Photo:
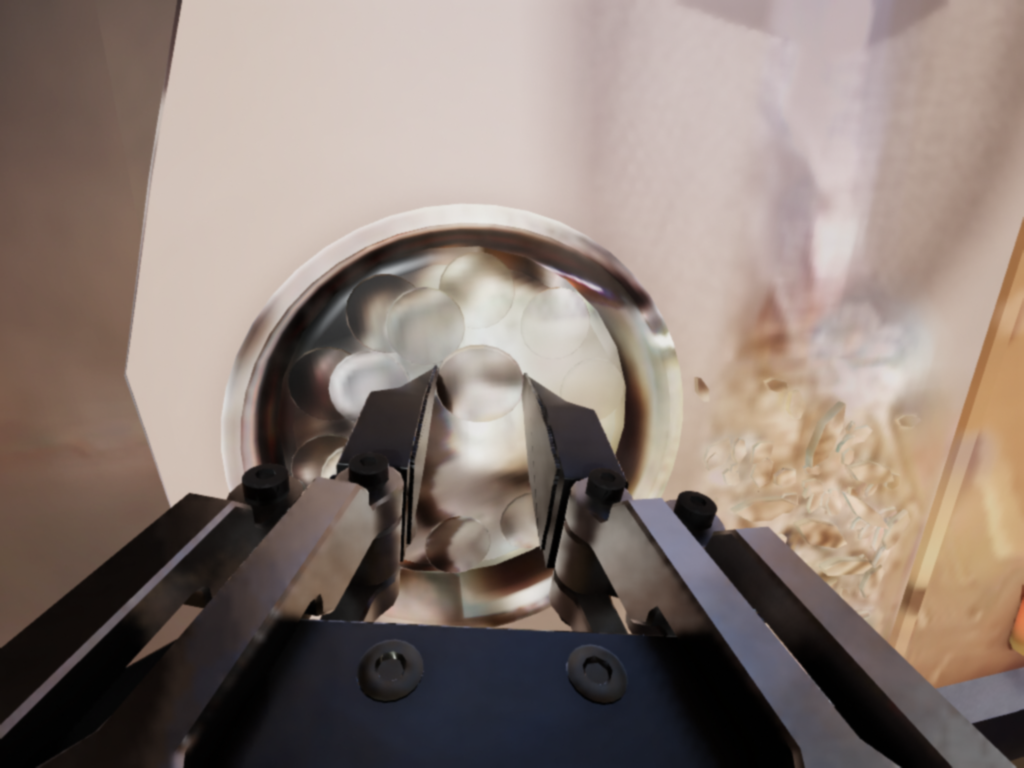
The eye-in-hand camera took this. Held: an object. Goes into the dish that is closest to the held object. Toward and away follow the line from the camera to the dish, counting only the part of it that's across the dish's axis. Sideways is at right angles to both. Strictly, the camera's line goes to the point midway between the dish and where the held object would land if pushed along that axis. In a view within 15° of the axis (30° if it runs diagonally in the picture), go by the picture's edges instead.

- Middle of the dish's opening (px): (476, 447)
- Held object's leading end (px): (479, 383)
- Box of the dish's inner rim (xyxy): [243, 223, 669, 621]
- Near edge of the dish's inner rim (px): (379, 241)
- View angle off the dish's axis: 26°
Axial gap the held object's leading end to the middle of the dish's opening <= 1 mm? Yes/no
No
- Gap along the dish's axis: 14 mm
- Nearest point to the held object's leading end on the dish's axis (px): (483, 465)
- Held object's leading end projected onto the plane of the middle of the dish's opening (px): (472, 370)
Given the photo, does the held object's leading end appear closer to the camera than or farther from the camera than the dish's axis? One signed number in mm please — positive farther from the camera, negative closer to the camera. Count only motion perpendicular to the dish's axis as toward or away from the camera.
-24
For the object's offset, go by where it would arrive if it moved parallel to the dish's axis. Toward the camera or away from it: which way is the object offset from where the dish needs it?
Toward
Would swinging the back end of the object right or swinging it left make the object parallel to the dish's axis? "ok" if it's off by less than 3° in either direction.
Right
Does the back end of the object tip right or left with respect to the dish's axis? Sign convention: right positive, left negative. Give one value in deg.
-14
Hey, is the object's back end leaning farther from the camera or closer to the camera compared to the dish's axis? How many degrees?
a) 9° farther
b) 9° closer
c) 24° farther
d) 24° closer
a
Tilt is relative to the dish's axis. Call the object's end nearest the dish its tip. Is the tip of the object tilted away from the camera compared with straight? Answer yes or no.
no
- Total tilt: 17°
